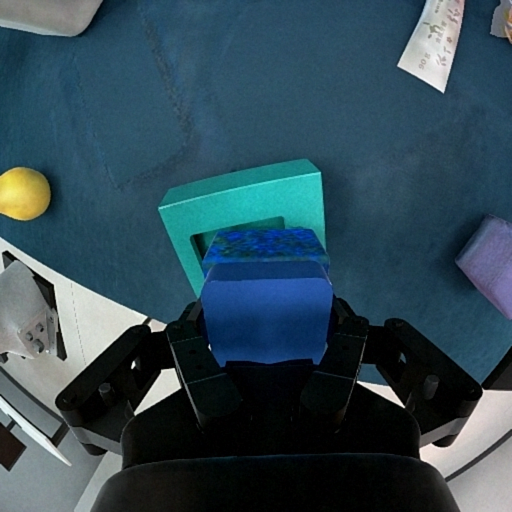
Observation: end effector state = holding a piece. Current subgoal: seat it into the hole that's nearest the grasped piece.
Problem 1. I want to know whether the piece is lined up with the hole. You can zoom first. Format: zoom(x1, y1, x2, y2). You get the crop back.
zoom(160, 180, 390, 410)
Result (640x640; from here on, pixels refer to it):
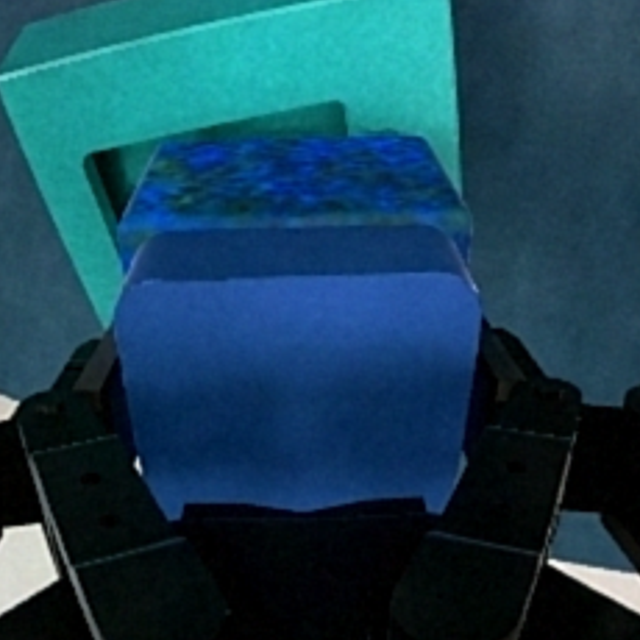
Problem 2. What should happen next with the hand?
Swing the piece's rear end 4° to the right and 12° away from the viewer, pivoting on its leading end. Turn it 9° anticlockwise, as seen from its rear end. Shift the piece 1.31 cm to the left and 0.21 cm toward the viewer. Then slide it straight in.
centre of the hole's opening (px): (239, 234)
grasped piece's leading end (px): (294, 262)
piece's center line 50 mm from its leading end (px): (298, 387)
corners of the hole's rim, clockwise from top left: (78, 155), (346, 97), (374, 299), (154, 341)
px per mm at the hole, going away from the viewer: 3.1
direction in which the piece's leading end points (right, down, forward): [0.02, -0.41, 0.91]
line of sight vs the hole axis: 37°
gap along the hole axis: 1.13 cm
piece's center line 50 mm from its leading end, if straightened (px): (322, 423)
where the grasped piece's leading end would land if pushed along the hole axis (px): (290, 234)
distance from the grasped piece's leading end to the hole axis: 1.33 cm
